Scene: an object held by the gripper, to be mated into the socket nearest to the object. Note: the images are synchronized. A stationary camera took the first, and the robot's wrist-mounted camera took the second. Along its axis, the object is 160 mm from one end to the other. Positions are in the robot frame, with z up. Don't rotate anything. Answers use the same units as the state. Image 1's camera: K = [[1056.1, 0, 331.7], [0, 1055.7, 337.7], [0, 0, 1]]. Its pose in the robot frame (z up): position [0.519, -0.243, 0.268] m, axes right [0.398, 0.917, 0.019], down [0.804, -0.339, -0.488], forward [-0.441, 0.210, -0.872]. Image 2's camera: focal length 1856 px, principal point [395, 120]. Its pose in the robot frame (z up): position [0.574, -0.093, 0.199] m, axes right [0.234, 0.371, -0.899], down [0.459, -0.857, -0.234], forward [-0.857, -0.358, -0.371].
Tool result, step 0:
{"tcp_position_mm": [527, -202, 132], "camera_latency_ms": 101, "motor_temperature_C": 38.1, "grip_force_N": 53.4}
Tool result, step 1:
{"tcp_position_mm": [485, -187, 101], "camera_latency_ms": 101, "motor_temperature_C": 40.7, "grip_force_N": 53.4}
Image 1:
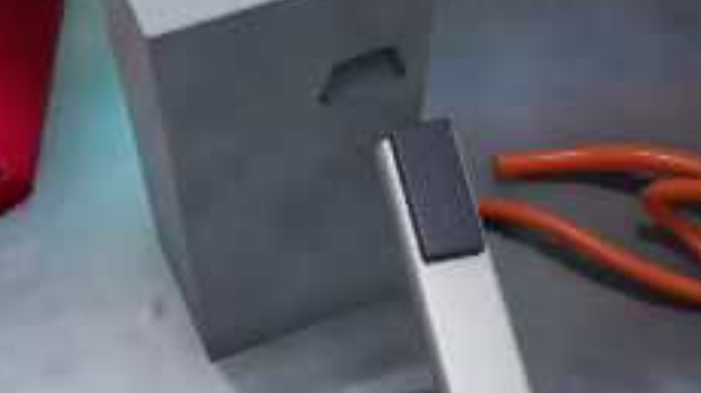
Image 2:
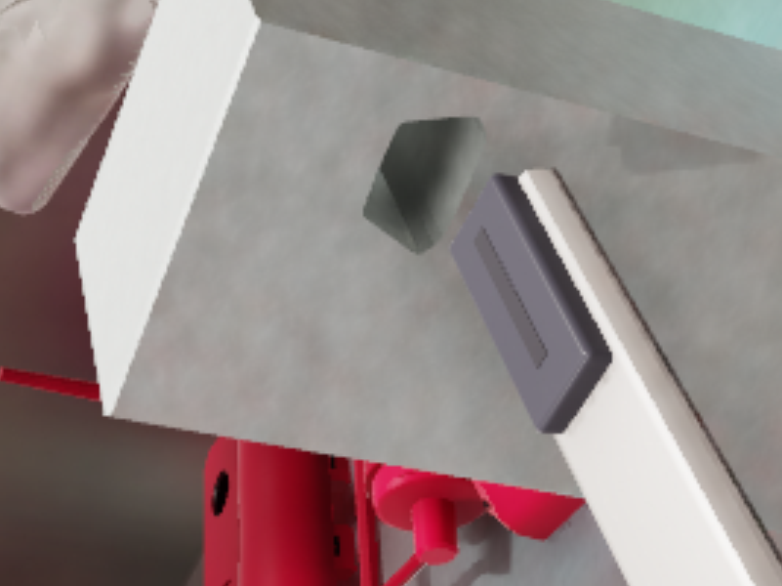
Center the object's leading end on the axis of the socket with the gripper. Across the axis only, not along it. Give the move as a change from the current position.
[0, -5, 4]
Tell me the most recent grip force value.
53.4 N
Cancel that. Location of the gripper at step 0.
[527, -202, 132]
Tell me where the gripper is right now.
[485, -187, 101]
